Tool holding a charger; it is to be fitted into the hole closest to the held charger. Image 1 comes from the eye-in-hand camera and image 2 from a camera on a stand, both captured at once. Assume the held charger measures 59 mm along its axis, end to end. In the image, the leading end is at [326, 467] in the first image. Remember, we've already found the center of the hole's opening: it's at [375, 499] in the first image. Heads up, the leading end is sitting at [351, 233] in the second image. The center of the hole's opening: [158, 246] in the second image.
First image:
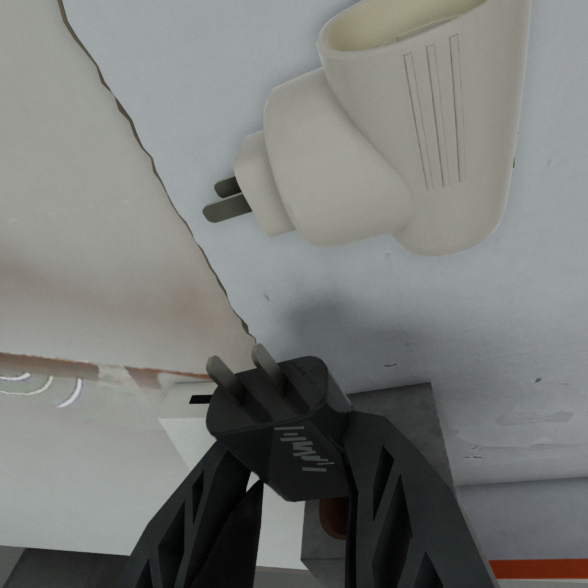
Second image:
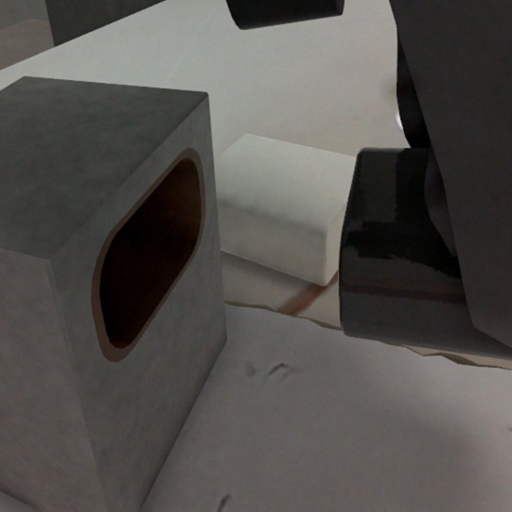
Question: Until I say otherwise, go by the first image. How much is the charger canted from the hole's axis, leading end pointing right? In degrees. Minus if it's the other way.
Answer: +6

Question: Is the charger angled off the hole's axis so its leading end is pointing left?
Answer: no

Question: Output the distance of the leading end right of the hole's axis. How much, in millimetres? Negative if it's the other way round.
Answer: -9.8

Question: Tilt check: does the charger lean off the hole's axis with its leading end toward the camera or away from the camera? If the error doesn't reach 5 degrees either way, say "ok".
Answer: ok

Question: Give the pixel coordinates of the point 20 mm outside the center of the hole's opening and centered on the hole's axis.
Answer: [362, 472]

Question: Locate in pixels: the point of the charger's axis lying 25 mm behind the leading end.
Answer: [293, 428]

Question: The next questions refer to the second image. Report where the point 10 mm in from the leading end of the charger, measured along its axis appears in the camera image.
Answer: [416, 238]

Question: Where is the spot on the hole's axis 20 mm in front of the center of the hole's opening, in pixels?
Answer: [263, 270]

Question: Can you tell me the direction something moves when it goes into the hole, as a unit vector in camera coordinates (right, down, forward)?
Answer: [-0.88, -0.13, 0.45]

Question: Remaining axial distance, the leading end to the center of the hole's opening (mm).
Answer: 32.4 mm

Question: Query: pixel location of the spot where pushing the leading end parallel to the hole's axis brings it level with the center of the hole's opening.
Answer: [176, 201]

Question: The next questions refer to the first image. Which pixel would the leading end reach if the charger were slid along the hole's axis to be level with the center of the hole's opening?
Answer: [352, 513]
